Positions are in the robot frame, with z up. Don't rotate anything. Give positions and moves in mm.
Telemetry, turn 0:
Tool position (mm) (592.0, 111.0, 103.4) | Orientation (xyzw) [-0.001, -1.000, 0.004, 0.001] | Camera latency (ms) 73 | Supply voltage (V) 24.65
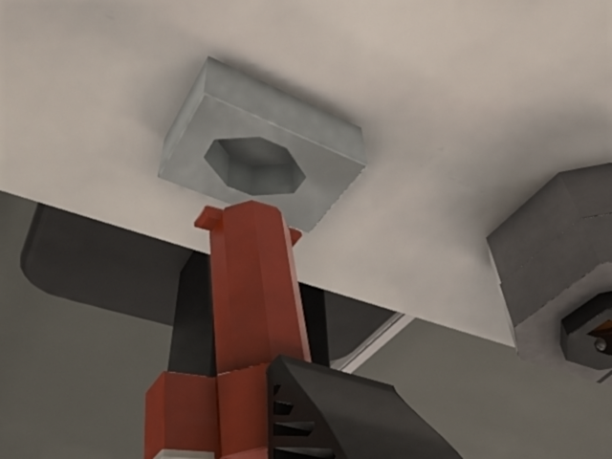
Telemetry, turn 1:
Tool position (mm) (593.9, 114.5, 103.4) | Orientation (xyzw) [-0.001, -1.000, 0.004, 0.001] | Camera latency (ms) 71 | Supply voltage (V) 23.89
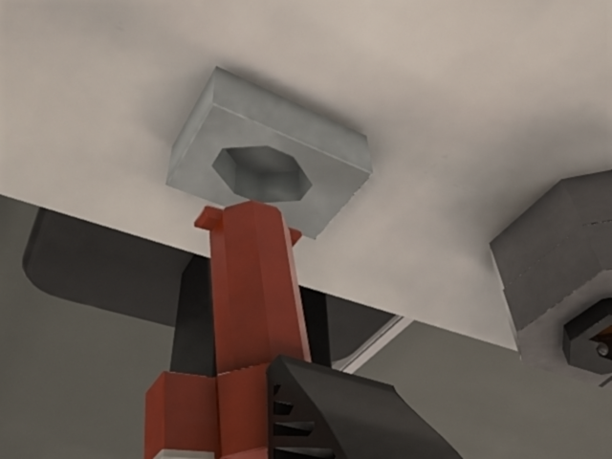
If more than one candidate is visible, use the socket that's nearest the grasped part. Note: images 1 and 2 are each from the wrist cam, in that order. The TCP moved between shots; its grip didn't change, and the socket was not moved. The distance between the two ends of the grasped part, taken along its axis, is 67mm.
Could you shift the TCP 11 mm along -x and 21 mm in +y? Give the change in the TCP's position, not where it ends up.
(-11.0, 21.0, 0.0)

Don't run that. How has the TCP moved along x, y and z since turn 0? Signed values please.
(1.9, 3.5, 0.0)

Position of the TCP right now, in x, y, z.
(593.9, 114.5, 103.4)

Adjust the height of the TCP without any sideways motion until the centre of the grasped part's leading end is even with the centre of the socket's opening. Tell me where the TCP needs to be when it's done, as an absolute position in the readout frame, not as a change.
(593.9, 114.5, 73.1)
